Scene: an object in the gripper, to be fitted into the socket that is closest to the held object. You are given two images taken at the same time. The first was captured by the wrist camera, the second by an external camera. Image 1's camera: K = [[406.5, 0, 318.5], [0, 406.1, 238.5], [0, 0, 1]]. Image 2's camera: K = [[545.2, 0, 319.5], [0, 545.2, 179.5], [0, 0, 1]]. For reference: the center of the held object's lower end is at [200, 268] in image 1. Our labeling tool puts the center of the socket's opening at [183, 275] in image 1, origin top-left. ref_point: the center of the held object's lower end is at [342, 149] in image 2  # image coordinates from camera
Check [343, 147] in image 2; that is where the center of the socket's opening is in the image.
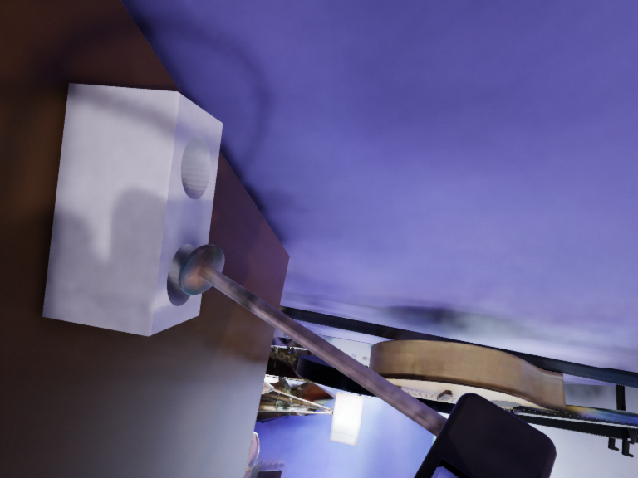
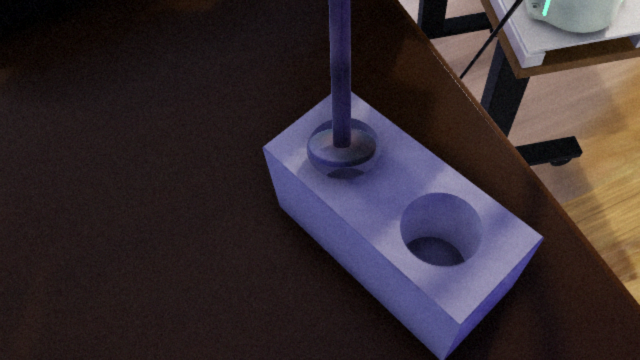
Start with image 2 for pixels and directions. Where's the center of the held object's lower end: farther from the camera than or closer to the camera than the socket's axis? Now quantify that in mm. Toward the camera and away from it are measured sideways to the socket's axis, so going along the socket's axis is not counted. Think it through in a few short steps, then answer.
Image 2: leading end at [342, 149], socket at [343, 147]
Image 1: leading end at [200, 268], socket at [183, 275]
Let g be the gap along the axis, d the offset away from image 2's camera, and s the offset to the right in image 2
s ≈ -0.4 mm
In image 2 it looks -0.7 mm out along the axis: 0.56 g + 0.83 d = -0.7
In image 1 it looks 5.0 mm out along the axis: 0.89 g - 0.23 d - 0.38 s = 5.0
Solving: g = 4.5 mm, d = -3.8 mm
Answer: Closer, 3.8 mm
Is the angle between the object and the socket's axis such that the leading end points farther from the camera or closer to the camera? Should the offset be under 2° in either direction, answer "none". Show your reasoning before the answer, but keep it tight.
Leading end at [342, 149]
30 mm back along its center line: [340, 45]
If it were straight, that would be at [336, 77]
The difference has a component of 39.8 px farther from the camera
At about 3.13 px/mm, that's 39.8 / 3.13 = 12.7 mm
Its rear end leans asin(12.7 / 30) = 25° that way, so its leading end points closer to the camera
Answer: Closer
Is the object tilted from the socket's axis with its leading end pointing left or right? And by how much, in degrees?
Left, 3°
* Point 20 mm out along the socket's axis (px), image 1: [239, 283]
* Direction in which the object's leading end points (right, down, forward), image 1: [-0.80, -0.41, 0.45]
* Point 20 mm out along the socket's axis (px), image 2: [340, 103]
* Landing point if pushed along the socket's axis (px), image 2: [342, 158]
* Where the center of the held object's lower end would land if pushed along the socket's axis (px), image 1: [188, 266]
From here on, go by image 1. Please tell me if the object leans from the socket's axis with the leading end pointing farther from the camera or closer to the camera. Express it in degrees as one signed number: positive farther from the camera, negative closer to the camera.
16
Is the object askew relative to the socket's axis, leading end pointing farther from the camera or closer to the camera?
Farther
